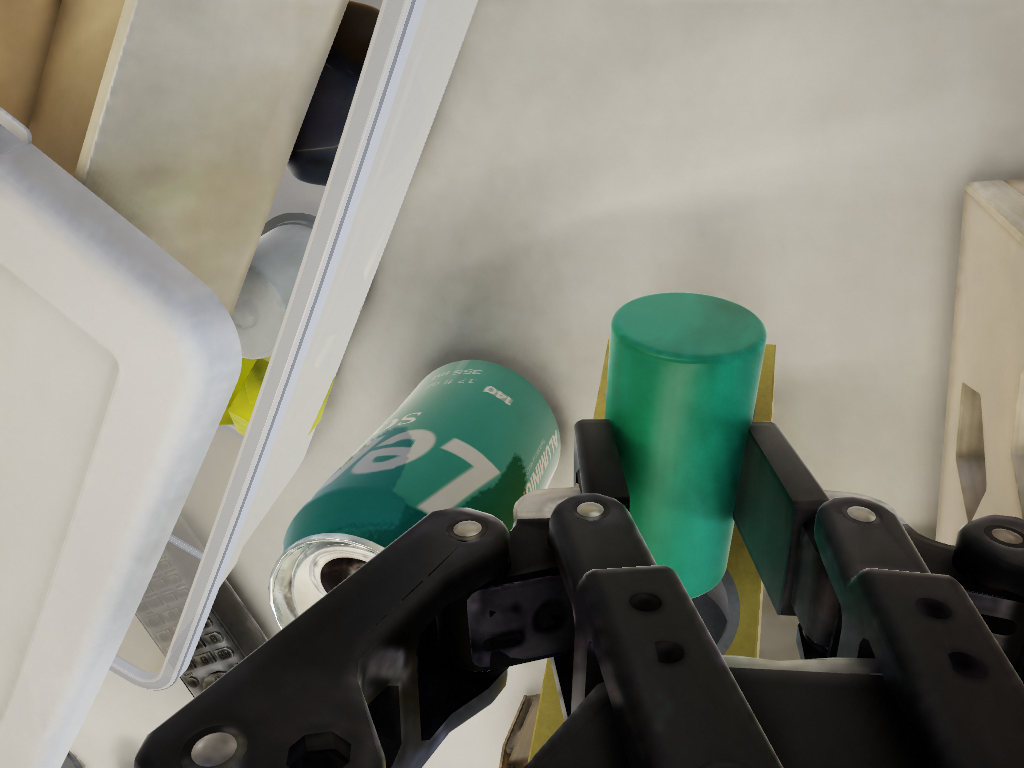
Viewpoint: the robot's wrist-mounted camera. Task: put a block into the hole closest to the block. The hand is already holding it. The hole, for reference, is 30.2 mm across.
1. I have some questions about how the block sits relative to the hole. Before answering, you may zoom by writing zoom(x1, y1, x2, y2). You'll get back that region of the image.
zoom(420, 230, 910, 720)
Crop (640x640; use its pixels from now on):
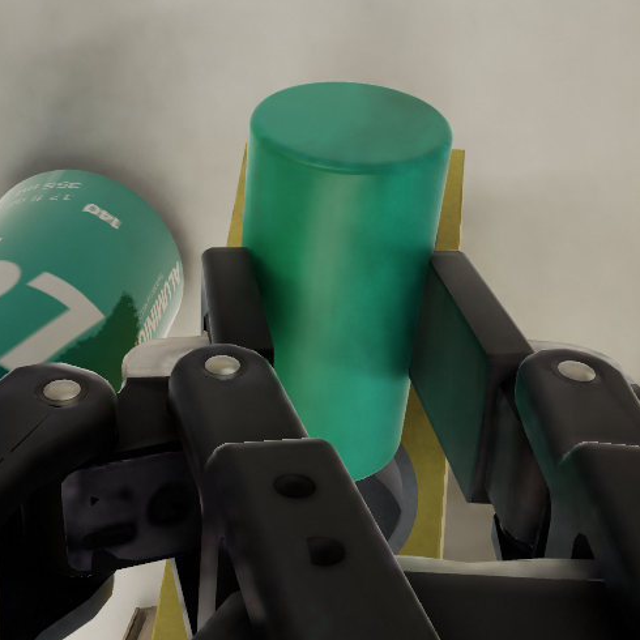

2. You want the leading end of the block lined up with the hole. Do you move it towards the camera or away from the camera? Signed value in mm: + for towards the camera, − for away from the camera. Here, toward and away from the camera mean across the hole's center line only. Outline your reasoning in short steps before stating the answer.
Leading end at [314, 425], hole at [319, 489]
Gap along the axis ≈ 18.5 mm
Pushed straight in, it lands at [323, 462]
Its miss has a component of 26.0 px away from the camera
Scale that way ≈ 5.23 px/mm
Offset = 26.0 / 5.23 = 5.0 mm
=> 5.0

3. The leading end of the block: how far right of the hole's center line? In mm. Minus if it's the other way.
2.0

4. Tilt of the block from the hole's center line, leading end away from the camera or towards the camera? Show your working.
Leading end at [314, 425]
50 mm back along its center line: [342, 177]
If it were straight, that would be at [280, 289]
The difference has a component of 116.5 px away from the camera
At about 5.9 px/mm, that's 116.5 / 5.9 = 19.7 mm
Its back end leans asin(19.7 / 50) = 23° that way, so its leading end points towards the camera
=> towards

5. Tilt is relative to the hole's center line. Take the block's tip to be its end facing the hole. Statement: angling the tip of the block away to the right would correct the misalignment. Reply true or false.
true

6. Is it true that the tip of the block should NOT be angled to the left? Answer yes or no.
yes

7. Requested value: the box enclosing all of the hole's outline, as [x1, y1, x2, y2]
[238, 413, 402, 572]

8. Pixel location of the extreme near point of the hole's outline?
[339, 571]

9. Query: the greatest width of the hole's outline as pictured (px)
165

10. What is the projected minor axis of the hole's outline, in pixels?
158

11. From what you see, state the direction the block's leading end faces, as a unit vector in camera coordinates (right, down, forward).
[0.01, 0.86, 0.51]

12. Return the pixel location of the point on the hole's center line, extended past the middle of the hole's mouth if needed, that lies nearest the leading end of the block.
[309, 454]

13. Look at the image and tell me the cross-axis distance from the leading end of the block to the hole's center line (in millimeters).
5.4
